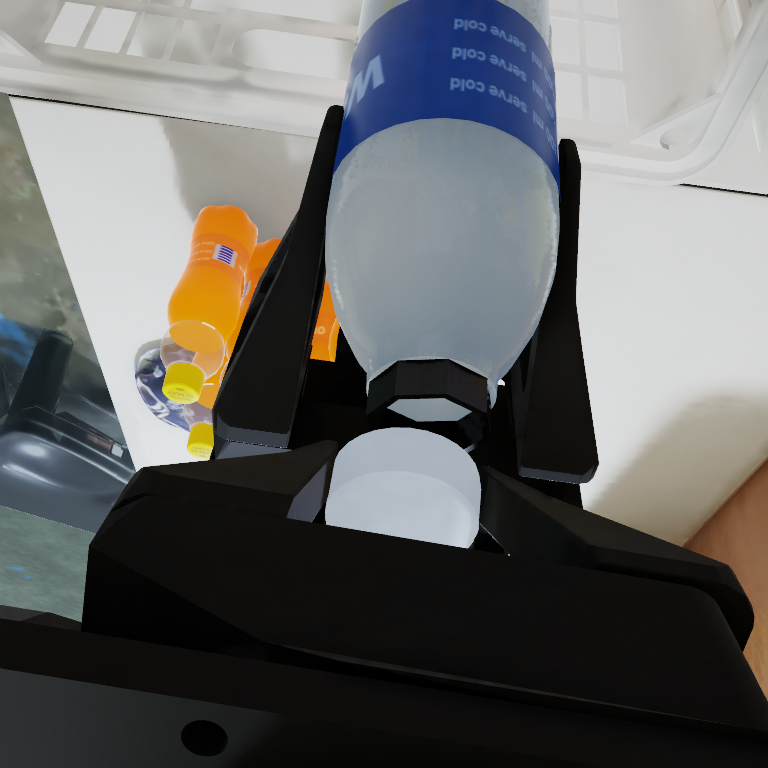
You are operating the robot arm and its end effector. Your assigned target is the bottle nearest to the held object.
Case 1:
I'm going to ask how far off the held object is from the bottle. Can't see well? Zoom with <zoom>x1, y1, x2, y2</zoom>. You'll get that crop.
<zoom>300, 300, 570, 570</zoom>
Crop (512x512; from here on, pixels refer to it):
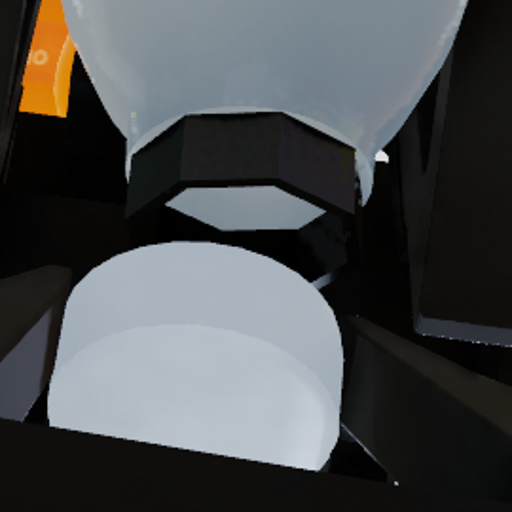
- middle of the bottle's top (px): (243, 243)
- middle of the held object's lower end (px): (200, 339)
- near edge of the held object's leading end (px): (207, 241)
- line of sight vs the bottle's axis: 59°
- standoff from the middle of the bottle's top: 6.2 mm
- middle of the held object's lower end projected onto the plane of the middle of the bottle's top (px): (204, 288)
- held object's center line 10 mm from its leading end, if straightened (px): (191, 425)
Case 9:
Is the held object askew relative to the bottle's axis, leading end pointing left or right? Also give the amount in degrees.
0°
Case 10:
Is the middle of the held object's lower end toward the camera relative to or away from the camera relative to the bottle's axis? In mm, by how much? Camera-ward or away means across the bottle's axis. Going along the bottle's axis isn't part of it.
9.9 mm away
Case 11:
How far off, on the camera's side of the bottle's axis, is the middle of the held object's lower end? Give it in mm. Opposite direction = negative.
-9.9
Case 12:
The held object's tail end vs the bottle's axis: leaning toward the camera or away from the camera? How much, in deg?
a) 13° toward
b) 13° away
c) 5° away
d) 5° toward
a
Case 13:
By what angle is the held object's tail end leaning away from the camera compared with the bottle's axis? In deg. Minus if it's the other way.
-13
